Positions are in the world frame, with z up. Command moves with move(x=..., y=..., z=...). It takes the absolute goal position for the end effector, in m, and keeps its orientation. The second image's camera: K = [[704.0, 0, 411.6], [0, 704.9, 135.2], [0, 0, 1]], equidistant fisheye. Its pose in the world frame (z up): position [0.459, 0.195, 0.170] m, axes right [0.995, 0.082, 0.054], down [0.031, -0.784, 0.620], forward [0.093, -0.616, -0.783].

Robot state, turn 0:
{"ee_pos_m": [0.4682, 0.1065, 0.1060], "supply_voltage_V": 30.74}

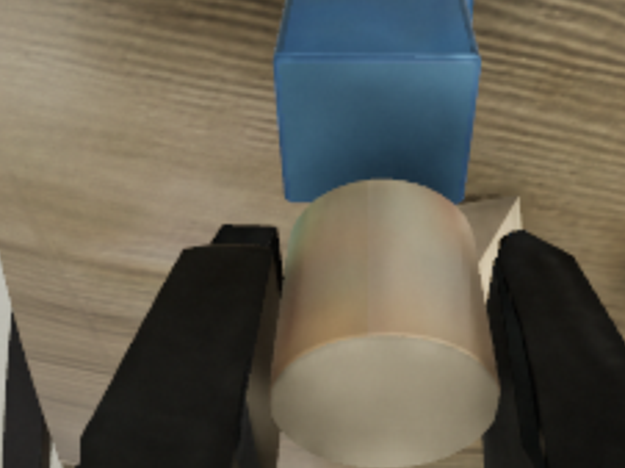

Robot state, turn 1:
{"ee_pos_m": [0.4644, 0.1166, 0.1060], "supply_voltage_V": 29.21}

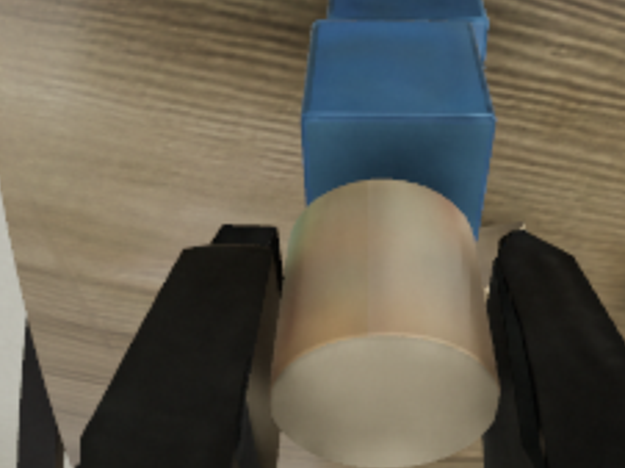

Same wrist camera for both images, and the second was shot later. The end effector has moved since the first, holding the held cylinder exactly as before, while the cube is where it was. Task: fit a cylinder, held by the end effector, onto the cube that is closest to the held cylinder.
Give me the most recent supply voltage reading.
29.21 V
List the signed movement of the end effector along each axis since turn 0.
[-0.0038, 0.0101, 0.0000]
